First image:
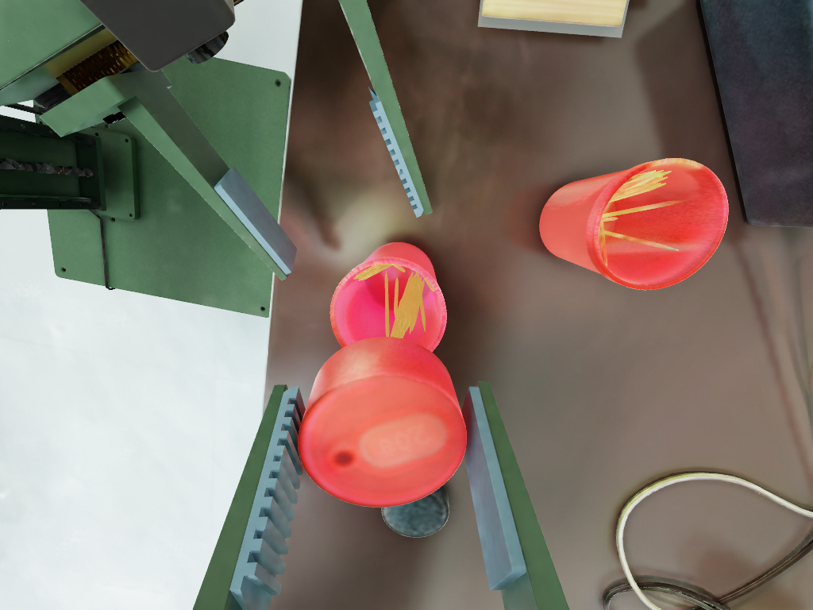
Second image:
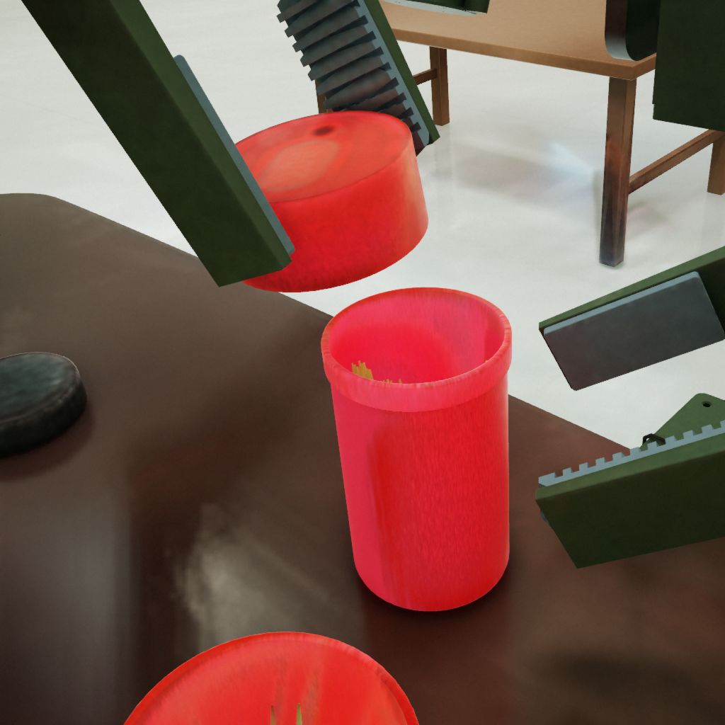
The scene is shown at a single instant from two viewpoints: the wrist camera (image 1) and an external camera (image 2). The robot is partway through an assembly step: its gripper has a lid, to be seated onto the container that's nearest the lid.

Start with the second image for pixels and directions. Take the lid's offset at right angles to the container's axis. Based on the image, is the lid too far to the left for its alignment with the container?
Yes

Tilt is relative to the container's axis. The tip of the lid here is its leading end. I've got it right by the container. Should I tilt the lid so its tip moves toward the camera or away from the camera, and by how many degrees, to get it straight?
Tip toward the camera, 2.5°

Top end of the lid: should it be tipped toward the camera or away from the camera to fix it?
away

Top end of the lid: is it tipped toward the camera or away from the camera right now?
toward

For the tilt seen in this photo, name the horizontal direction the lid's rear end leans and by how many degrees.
Left, 6.4°

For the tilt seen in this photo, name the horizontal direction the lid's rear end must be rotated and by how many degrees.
Right, 6.4°

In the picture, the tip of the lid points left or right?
right

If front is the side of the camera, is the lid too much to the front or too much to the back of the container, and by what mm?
Too much to the back, 14.1 mm.
